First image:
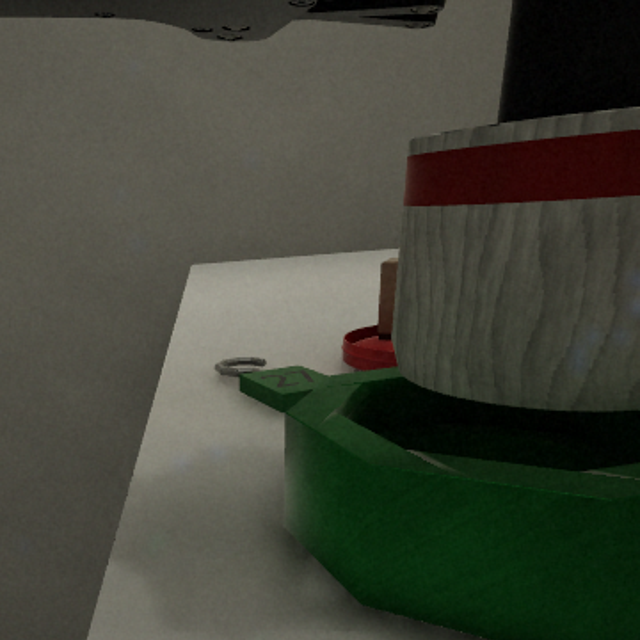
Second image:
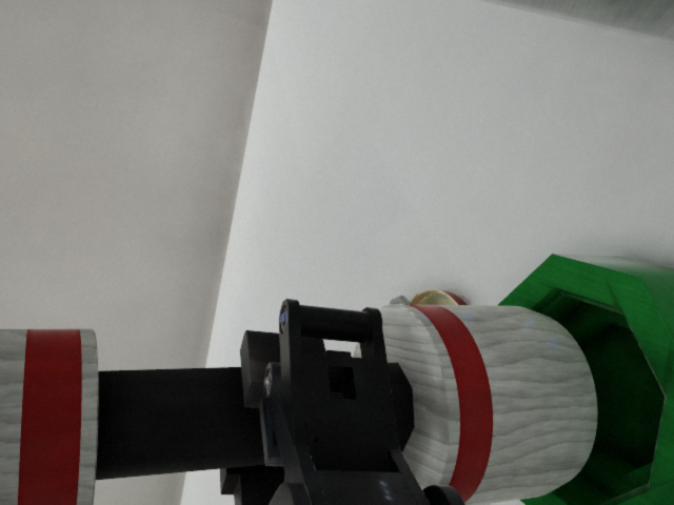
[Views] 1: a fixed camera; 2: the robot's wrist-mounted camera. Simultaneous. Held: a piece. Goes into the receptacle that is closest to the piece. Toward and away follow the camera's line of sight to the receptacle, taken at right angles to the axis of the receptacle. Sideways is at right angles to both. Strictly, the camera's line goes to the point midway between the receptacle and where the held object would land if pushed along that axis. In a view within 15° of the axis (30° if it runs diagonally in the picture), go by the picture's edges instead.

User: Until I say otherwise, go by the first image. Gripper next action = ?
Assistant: Shift the piece 4.0 mm left and 7.5 mm towards the camera. Then push it straight in.
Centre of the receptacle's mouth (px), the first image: (504, 409)
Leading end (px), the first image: (534, 374)
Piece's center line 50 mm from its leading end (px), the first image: (579, 97)
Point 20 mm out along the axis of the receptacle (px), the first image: (517, 307)
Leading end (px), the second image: (533, 397)
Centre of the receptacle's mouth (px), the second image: (569, 398)
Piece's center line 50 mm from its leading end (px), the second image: (377, 407)
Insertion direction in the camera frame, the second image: [0.91, 0.03, 0.42]
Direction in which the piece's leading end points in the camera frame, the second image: [0.91, 0.04, 0.41]
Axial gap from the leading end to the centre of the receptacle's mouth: 5.5 mm
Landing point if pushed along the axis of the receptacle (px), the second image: (548, 396)
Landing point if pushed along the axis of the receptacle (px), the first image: (530, 400)
